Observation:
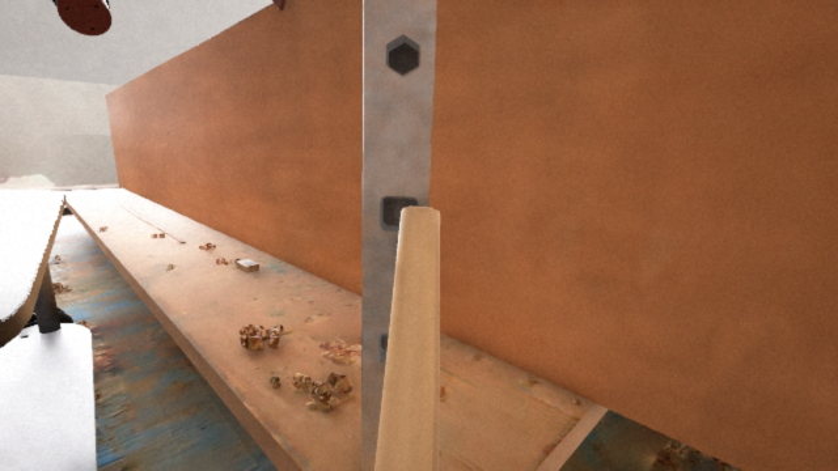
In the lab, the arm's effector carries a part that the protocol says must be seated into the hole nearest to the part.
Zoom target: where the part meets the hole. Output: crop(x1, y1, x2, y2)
crop(340, 130, 530, 320)
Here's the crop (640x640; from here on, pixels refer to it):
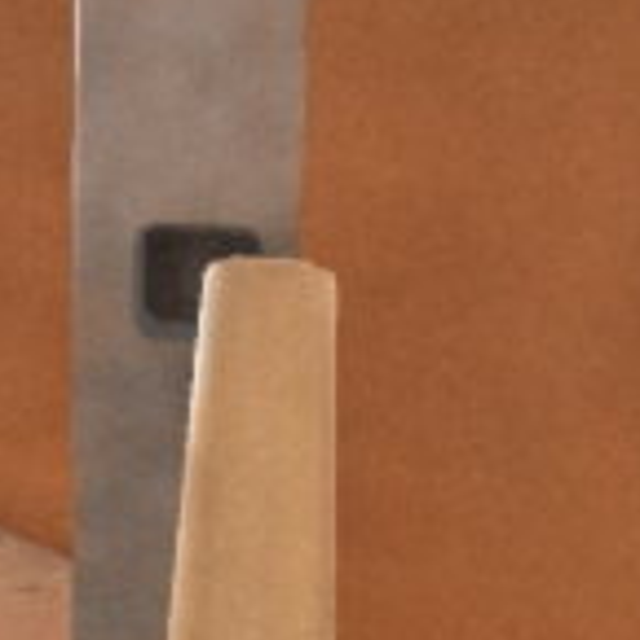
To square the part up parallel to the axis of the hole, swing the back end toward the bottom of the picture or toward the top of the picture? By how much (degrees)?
28° up
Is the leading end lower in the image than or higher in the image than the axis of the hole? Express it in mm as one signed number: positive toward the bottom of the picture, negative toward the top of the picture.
+0.7
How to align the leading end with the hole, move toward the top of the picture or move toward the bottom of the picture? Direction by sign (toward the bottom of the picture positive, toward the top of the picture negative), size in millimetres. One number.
-0.7
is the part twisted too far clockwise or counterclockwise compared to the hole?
clockwise
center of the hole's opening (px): (196, 283)
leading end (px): (268, 298)
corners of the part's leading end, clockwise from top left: (212, 249), (332, 260), (320, 345), (206, 335)
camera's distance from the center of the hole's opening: 21.0 cm
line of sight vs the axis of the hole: 10°
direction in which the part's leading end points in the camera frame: [0.03, -0.65, 0.76]
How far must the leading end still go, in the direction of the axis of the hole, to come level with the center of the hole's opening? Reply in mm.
Unclear from nearly end-on: about 0 to 19 mm. A look from the side would settle it.
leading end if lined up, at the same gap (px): (192, 293)
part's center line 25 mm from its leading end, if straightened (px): (265, 332)
